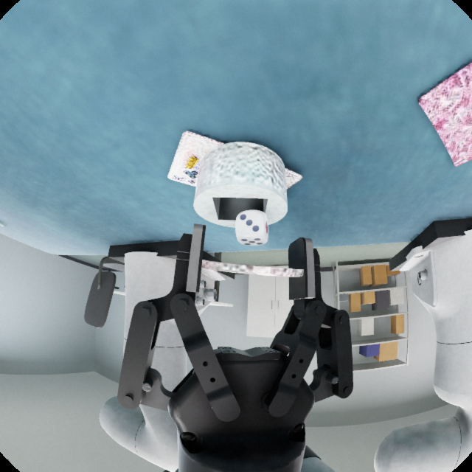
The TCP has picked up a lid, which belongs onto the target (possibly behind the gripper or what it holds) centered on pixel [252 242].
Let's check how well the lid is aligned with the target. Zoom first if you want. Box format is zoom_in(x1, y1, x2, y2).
zoom_in(190, 170, 340, 320)
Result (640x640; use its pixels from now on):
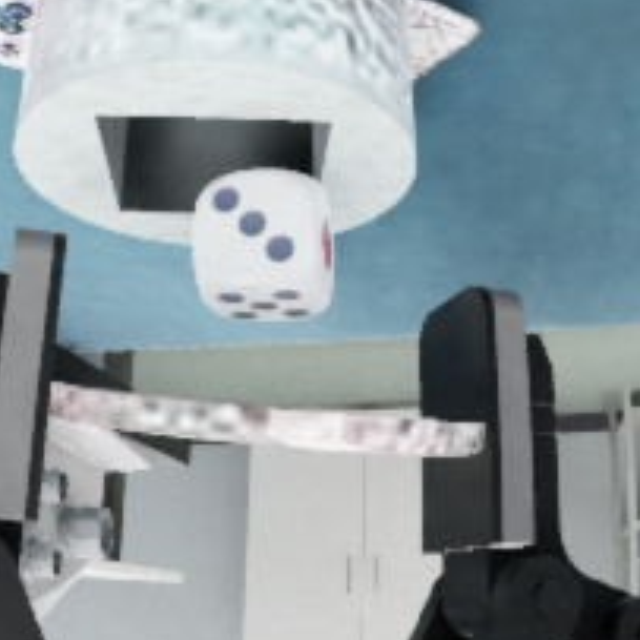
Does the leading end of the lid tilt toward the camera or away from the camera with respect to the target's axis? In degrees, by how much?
toward, 13°
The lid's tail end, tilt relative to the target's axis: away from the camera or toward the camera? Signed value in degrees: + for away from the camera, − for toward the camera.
13
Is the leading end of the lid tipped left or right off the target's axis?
right
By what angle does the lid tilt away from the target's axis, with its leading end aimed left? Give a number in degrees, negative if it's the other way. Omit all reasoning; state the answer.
-4
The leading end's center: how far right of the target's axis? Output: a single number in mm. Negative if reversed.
0.3
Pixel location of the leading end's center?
(264, 405)
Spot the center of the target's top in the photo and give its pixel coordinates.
(264, 306)
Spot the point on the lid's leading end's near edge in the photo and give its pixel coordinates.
(260, 407)
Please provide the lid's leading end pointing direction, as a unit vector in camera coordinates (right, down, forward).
[0.10, -0.99, 0.12]
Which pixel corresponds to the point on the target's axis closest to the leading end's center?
(261, 404)
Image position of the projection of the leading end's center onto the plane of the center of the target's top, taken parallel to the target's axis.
(266, 307)
